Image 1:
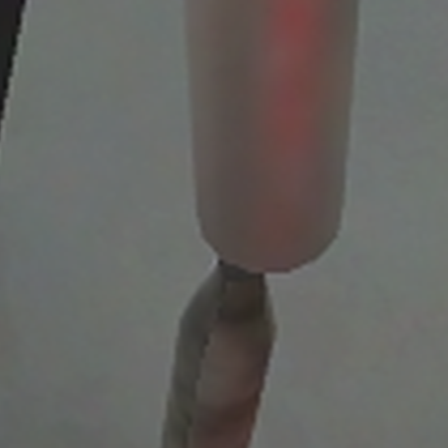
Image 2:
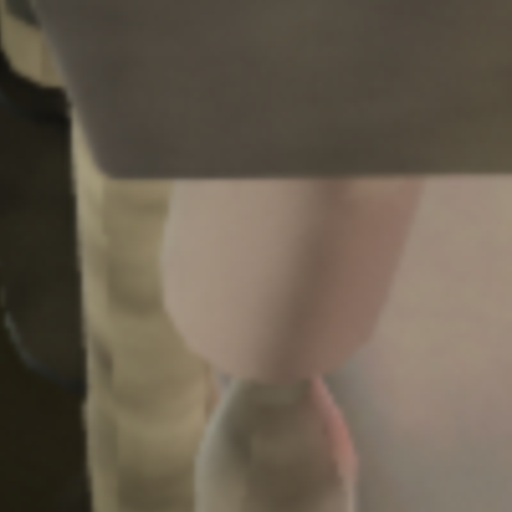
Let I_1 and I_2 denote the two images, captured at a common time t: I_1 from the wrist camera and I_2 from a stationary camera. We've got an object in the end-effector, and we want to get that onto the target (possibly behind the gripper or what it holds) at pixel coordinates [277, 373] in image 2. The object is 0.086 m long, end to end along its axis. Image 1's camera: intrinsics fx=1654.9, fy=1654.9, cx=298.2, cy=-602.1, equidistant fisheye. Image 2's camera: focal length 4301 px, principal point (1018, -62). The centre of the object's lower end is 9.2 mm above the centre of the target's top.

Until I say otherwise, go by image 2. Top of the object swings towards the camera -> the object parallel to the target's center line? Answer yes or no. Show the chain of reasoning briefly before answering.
Bottom at (275, 276)
10 mm back along its center line: (292, 210)
If it were straight, that would be at (275, 192)
The difference has a component of 17.3 px towards the camera
At about 17.51 px/mm, that's 17.3 / 17.51 = 1.0 mm
Its top leans asin(1.0 / 10) = 6° that way, so its bottom points away from the camera
So: No
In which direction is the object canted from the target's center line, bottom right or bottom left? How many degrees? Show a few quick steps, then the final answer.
Bottom at (275, 276)
10 mm back along its center line: (292, 210)
If it were straight, that would be at (275, 192)
The difference has a component of 16.4 px right
At about 19.8 px/mm, that's 16.4 / 19.8 = 0.8 mm
Its top leans asin(0.8 / 10) = 5° that way, so its bottom points left
So: 5° left
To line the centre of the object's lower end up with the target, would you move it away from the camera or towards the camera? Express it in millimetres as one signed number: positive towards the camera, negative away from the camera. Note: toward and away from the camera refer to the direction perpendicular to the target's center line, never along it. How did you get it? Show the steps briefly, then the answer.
Image 2: bottom at (275, 276), target at (277, 373)
Image 1: bottom at (269, 210), target at (240, 263)
Let g be the gap along the axis, d the offset away from image 2's camera, and s the offset to the right in image 2
s ≈ -0.1 mm
In image 2 it looks 5.2 mm out along the axis: 0.41 g + 0.91 d = 5.2
In image 1 it looks 4.9 mm out along the axis: 0.51 g + 0.08 d - 0.85 s = 4.9
Solving: g = 9.2 mm, d = 1.6 mm
So: 1.6
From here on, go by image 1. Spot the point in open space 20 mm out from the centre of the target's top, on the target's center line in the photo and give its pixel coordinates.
(264, 138)
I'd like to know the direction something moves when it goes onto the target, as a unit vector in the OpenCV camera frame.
[-0.12, 0.86, 0.49]
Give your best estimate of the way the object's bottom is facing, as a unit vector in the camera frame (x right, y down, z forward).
[-0.02, 0.83, 0.56]
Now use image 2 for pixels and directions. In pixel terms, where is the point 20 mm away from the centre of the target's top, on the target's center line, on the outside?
(278, 211)
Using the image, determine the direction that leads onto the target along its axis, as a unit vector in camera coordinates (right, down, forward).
[-0.15, 0.50, 0.85]
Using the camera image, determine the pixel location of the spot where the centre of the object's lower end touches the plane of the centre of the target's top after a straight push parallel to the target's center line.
(274, 347)
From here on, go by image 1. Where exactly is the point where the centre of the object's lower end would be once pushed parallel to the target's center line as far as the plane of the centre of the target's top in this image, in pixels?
(258, 264)
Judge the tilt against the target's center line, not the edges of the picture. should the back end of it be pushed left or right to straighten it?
right
